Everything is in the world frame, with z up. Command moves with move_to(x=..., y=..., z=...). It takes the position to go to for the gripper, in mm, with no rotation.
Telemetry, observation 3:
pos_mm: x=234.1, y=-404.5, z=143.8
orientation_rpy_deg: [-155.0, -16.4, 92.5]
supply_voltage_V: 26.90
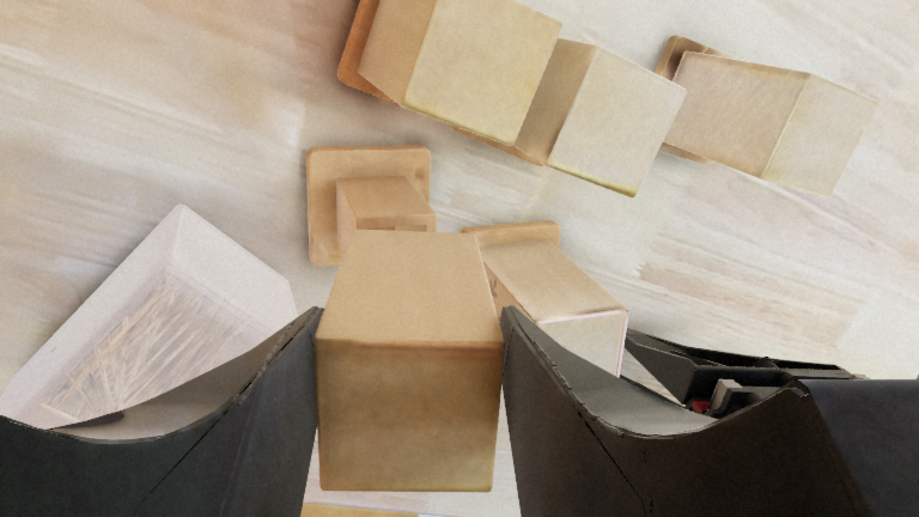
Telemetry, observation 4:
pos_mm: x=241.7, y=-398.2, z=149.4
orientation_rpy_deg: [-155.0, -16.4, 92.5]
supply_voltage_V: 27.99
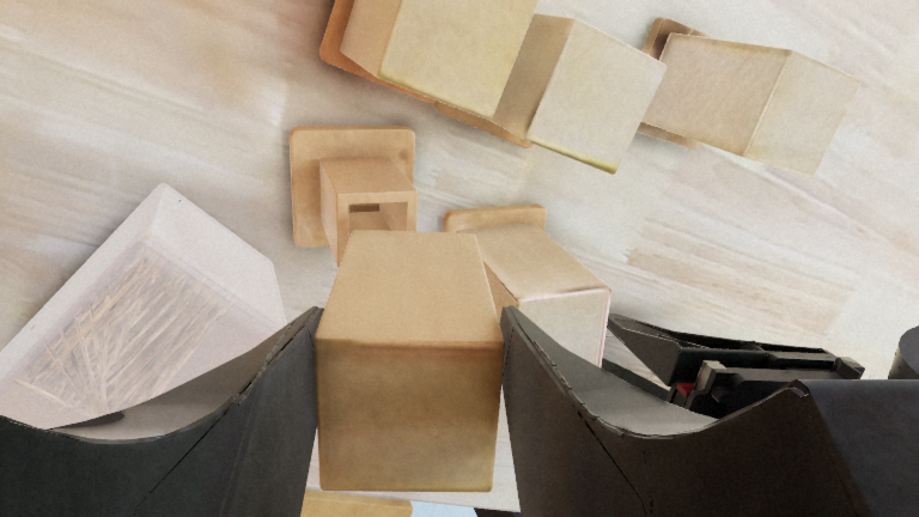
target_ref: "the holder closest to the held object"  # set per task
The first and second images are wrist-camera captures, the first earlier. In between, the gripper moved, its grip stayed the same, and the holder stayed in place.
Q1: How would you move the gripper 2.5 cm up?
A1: move_to(x=241.7, y=-398.2, z=174.4)
